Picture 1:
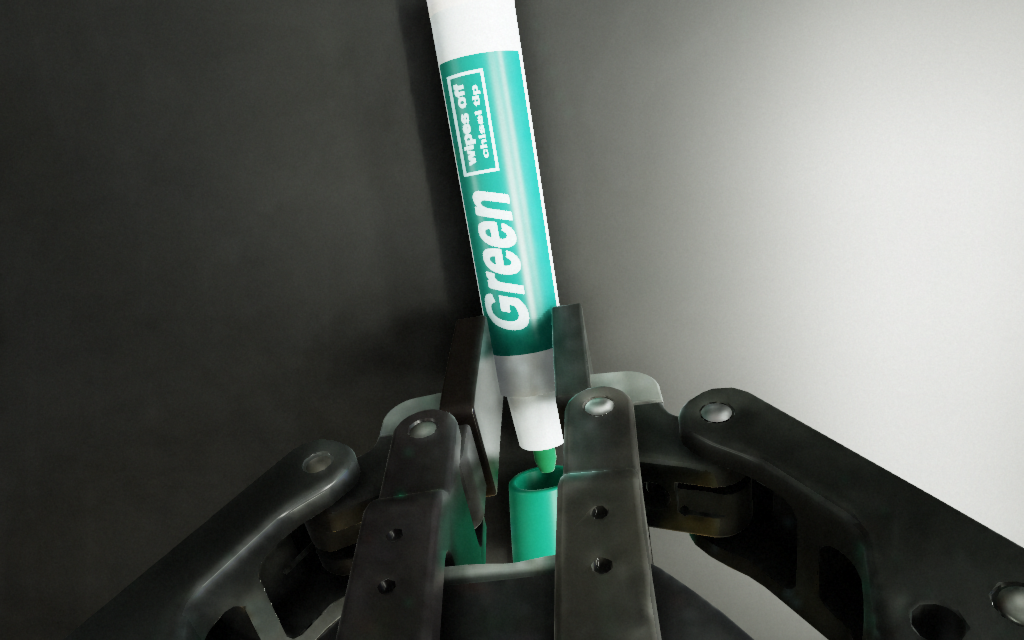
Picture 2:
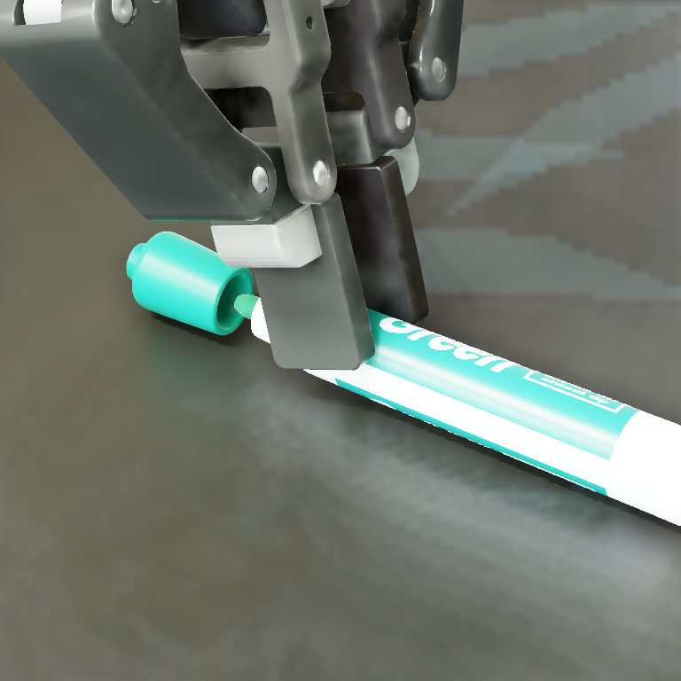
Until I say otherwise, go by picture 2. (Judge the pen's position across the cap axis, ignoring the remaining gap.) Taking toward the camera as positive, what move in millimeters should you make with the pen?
-2 mm
